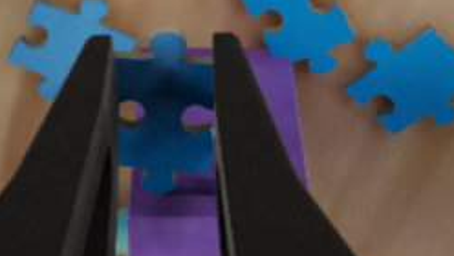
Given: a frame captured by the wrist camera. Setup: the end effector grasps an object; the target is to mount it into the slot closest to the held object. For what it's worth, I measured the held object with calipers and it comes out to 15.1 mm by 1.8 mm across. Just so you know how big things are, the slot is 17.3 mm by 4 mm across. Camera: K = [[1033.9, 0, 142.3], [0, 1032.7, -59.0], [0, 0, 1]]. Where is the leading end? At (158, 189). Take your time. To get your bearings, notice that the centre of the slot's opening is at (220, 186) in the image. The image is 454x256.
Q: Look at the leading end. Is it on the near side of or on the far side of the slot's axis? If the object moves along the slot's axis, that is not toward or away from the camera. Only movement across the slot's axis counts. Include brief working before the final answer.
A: Leading end at (158, 189), slot at (220, 186)
Gap along the axis ≈ 2.0 mm
Pushed straight in, it lands at (158, 199)
Its miss has a component of 13.2 px to the near side
Scale that way ≈ 4.56 px/mm
Offset = 13.2 / 4.56 = 2.9 mm
Answer: Near side
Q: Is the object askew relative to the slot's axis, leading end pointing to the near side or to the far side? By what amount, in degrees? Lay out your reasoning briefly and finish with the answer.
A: Leading end at (158, 189)
30 mm back along its center line: (169, 29)
If it were straight, that would be at (154, 27)
The difference has a component of 1.5 px to the near side
At about 4.11 px/mm, that's 1.5 / 4.11 = 0.4 mm
Its tail end leans asin(0.4 / 30) = 1° that way, so its leading end points to the far side
Answer: 1° to the far side
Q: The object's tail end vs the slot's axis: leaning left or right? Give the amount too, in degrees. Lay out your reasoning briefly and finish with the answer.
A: Leading end at (158, 189)
30 mm back along its center line: (169, 29)
If it were straight, that would be at (154, 27)
The difference has a component of 14.4 px right
At about 7.23 px/mm, that's 14.4 / 7.23 = 2.0 mm
Its tail end leans asin(2.0 / 30) = 4° that way, so its leading end points left
Answer: 4° right
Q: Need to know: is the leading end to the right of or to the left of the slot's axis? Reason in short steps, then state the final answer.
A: Leading end at (158, 189), slot at (220, 186)
Gap along the axis ≈ 2.0 mm
Pushed straight in, it lands at (158, 199)
Its miss has a component of 61.8 px left
Scale that way ≈ 6.46 px/mm
Offset = 61.8 / 6.46 = 9.6 mm
Answer: Left
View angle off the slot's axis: 47°
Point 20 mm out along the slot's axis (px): (222, 84)
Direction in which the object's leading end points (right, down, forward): [-0.04, 0.86, 0.51]
